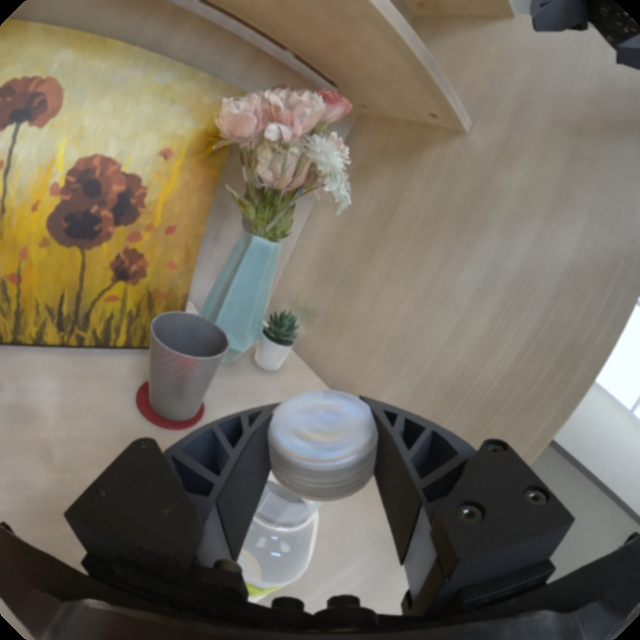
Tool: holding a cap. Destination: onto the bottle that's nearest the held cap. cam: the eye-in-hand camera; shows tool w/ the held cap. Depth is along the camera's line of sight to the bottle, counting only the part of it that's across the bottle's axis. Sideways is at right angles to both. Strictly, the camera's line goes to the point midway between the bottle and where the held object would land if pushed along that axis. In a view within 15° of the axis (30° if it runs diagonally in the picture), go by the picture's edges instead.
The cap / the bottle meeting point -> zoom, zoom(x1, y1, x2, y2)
zoom(210, 360, 400, 550)
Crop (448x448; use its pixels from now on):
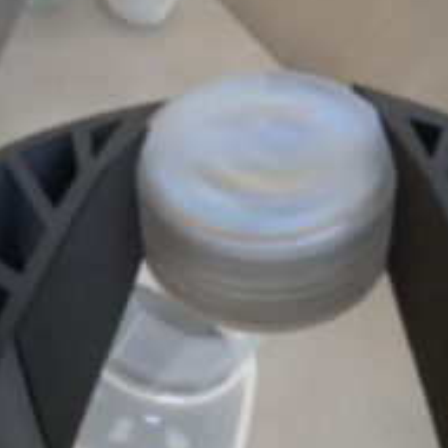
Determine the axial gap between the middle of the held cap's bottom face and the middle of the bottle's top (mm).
14.5 mm
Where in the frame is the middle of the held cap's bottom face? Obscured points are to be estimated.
(266, 233)
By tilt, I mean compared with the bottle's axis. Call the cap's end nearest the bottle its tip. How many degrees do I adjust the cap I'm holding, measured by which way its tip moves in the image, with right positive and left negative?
-22°
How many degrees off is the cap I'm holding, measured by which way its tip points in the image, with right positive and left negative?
22°
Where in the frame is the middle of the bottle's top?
(198, 263)
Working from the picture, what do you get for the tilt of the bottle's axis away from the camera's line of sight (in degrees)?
43 degrees
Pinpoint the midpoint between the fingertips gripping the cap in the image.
(267, 122)
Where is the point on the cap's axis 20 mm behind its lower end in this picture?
(267, 145)
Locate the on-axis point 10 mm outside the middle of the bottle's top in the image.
(221, 230)
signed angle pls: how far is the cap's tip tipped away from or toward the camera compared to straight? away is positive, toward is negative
+12°
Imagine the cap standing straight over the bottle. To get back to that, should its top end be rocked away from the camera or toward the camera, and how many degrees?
Away from the camera, 12 degrees.
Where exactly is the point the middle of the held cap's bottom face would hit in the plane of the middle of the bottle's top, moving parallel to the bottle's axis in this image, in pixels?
(231, 281)
